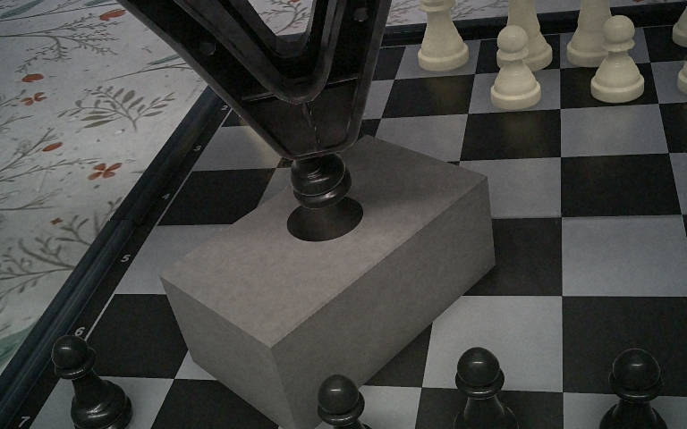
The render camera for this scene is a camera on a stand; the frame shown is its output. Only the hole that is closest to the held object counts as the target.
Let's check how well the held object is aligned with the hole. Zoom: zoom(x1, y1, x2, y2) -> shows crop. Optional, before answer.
zoom(240, 100, 420, 280)
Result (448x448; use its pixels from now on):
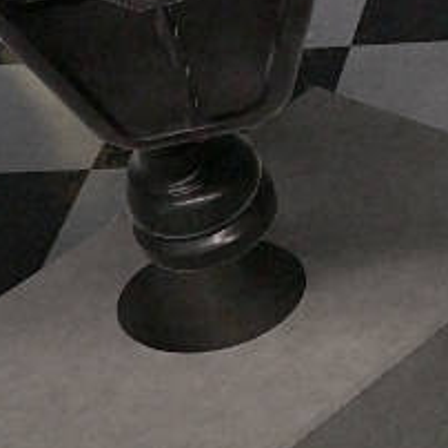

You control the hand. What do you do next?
Tilt the held object's rear end 8° right and 5° farther from the camera, pivoting on its bottom. Then guide it straight in.

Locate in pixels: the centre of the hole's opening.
(210, 293)

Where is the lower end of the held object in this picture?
(210, 222)

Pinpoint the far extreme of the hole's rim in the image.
(199, 241)

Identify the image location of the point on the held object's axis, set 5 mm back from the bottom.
(190, 177)

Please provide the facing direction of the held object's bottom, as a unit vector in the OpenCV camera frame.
[0.30, 0.71, 0.63]

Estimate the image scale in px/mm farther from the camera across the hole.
6.6

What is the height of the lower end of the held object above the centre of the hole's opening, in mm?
8

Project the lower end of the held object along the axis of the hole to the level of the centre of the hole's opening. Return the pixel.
(227, 298)
